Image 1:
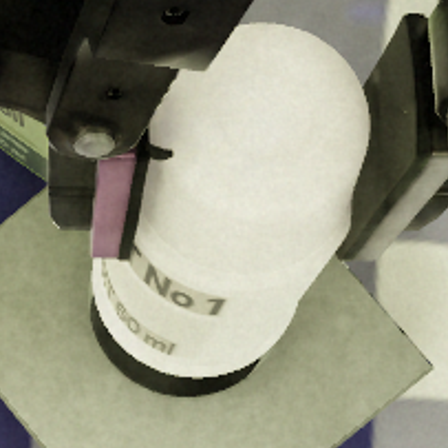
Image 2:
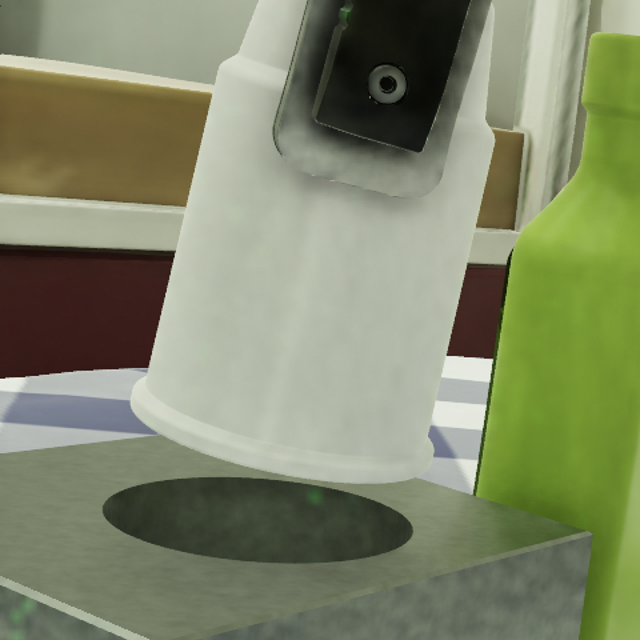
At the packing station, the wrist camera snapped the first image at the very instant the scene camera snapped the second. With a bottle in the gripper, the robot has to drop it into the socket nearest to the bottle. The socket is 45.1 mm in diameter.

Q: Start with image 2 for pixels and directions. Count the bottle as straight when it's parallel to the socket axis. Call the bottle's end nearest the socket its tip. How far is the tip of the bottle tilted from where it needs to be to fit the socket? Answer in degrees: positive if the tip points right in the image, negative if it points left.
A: -7°
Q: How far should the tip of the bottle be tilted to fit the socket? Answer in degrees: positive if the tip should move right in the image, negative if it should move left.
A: +7°
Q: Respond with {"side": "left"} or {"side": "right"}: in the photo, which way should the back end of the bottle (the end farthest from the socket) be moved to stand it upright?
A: {"side": "left"}
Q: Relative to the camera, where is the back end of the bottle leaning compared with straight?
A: Toward the camera
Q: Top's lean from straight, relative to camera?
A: 3° toward the camera.
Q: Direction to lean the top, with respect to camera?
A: Away from the camera.
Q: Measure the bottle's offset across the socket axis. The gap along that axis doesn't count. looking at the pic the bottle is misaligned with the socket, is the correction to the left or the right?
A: to the left
